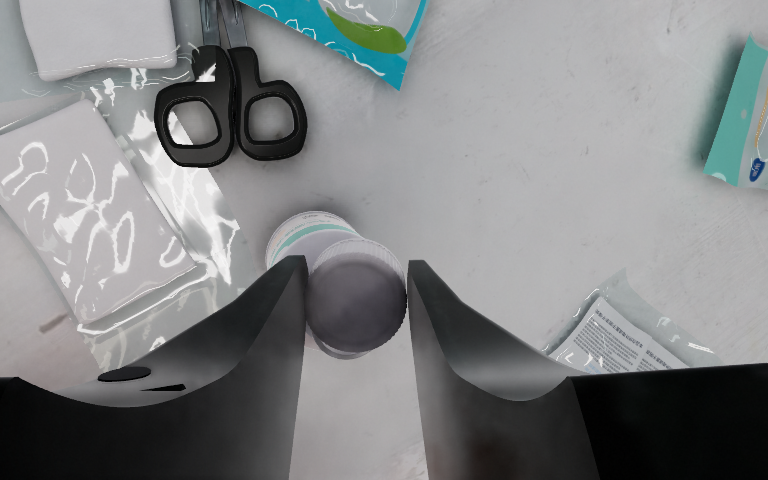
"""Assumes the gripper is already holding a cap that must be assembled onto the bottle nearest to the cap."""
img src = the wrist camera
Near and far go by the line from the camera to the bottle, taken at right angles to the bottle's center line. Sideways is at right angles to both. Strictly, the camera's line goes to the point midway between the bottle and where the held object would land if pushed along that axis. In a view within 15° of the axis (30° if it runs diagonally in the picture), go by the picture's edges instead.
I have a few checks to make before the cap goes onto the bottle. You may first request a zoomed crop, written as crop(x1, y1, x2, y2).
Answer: crop(200, 160, 480, 440)
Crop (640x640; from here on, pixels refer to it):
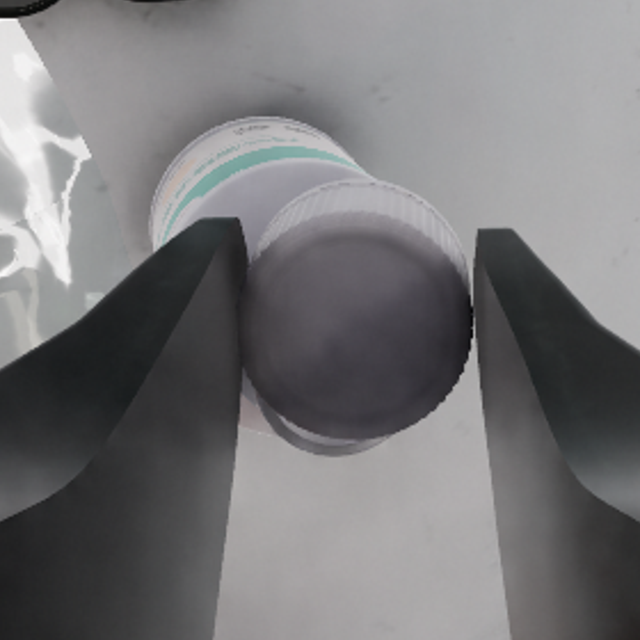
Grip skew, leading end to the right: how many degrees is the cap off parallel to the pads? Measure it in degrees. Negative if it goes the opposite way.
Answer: 0
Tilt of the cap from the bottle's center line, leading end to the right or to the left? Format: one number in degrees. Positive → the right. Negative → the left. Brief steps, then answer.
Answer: Leading end at (359, 286)
20 mm back along its center line: (353, 329)
If it were straight, that would be at (391, 330)
The difference has a component of 31.8 px to the left
At about 8.86 px/mm, that's 31.8 / 8.86 = 3.6 mm
Its back end leans asin(3.6 / 20) = 10° that way, so its leading end points to the right
=> 10
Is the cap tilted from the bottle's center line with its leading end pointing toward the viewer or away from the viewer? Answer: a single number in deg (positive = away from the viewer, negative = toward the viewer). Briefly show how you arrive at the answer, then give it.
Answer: Leading end at (359, 286)
20 mm back along its center line: (353, 329)
If it were straight, that would be at (391, 330)
The difference has a component of 19.4 px toward the viewer
At about 8.33 px/mm, that's 19.4 / 8.33 = 2.3 mm
Its back end leans asin(2.3 / 20) = 7° that way, so its leading end points away from the viewer
=> 7
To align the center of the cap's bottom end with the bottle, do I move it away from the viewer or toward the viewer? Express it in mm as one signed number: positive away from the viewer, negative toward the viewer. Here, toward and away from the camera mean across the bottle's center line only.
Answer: 10.2
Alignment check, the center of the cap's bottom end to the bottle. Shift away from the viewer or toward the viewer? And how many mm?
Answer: away, 10.2 mm
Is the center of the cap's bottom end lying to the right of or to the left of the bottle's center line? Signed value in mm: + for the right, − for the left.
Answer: 8.0
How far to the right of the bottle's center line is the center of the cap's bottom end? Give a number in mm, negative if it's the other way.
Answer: 8.0
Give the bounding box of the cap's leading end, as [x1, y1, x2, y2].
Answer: [250, 178, 468, 391]
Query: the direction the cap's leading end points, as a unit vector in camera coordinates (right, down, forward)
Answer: [-0.01, -0.17, 0.99]
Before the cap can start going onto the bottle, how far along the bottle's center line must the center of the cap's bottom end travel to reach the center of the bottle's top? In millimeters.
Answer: 3.2 mm
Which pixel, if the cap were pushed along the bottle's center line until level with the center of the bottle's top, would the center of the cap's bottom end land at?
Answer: (355, 280)
